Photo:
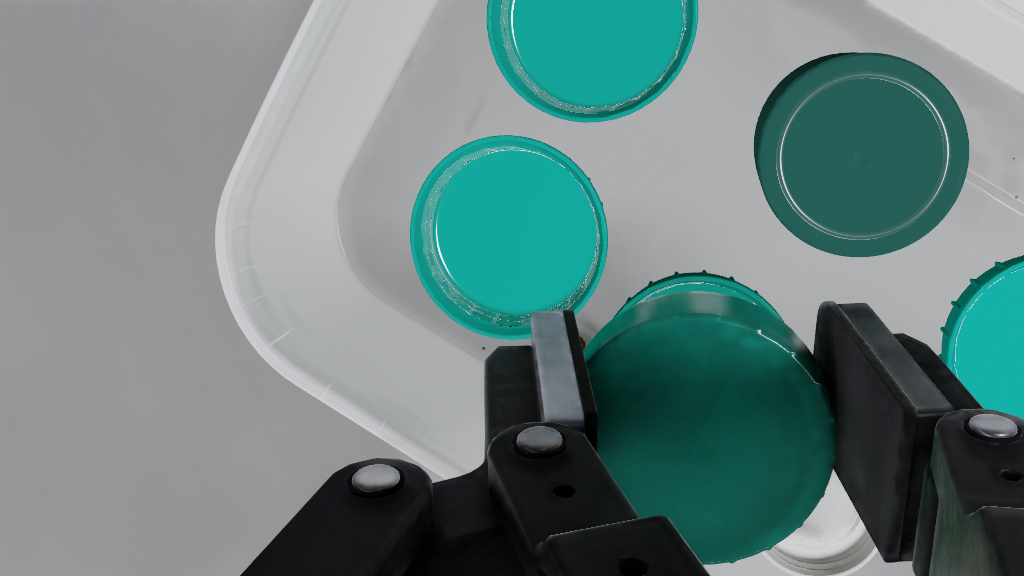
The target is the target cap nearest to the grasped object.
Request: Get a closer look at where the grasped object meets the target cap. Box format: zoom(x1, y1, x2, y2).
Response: zoom(484, 36, 1024, 576)
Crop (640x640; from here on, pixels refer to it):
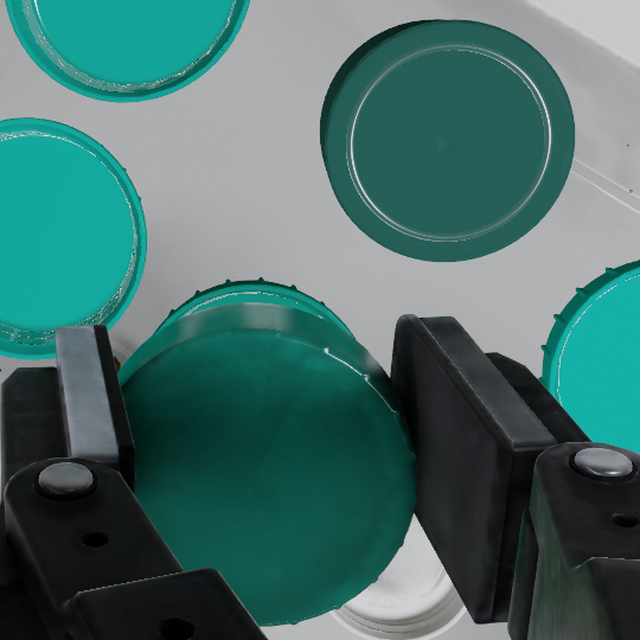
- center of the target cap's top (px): [249, 400]
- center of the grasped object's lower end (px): [250, 452]
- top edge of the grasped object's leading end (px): [255, 301]
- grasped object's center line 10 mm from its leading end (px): [250, 483]
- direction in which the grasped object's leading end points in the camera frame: [0.16, -0.27, 0.95]
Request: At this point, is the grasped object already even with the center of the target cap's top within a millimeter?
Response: no
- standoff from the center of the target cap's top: 50 mm
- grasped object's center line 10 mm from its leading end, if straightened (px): [250, 476]
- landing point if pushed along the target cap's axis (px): [250, 364]
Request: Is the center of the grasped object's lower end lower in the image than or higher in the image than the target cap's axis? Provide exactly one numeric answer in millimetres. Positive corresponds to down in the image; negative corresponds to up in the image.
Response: -6
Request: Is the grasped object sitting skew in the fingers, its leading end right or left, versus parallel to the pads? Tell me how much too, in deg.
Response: right, 11°
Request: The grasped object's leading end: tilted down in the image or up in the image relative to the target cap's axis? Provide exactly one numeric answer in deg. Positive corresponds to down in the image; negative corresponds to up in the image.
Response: -5
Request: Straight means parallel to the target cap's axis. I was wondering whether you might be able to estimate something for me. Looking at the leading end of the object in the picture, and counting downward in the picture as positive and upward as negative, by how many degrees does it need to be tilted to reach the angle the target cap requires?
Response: +5°
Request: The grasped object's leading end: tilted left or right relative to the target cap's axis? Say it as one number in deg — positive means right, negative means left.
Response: 0
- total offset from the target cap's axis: 6 mm
